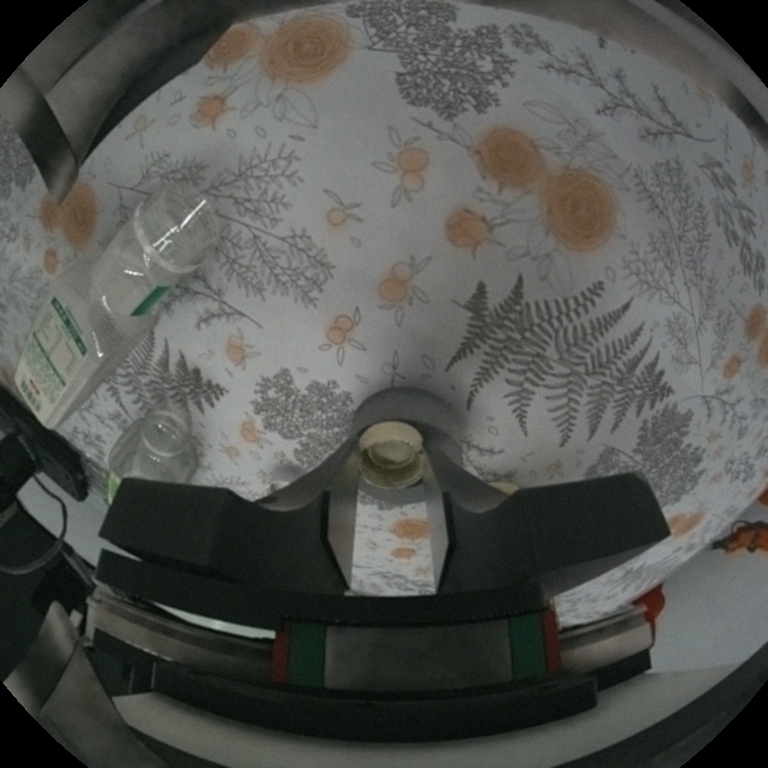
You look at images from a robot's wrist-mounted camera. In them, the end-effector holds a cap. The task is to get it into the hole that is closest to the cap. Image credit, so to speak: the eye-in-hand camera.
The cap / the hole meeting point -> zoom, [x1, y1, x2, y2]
[290, 330, 510, 550]
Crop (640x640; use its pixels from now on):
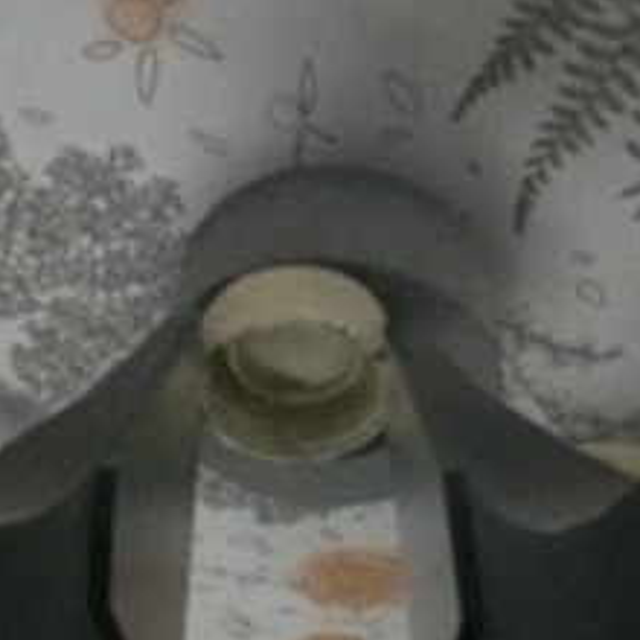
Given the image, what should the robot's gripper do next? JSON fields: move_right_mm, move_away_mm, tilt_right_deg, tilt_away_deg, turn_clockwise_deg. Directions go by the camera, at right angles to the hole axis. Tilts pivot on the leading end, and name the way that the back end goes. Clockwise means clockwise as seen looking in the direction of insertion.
{"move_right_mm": 6.0, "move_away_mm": 19.0, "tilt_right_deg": -3, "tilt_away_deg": 0, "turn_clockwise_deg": 0}
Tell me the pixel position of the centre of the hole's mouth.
(326, 400)
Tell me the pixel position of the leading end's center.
(295, 339)
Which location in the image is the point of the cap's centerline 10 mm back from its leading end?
(294, 381)
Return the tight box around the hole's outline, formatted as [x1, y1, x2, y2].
[234, 331, 417, 460]
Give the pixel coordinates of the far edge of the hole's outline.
(320, 460)
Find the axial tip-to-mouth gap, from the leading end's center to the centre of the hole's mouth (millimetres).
5 mm
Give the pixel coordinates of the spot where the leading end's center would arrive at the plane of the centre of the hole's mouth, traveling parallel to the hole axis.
(297, 317)
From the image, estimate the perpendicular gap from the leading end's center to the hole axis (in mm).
20 mm
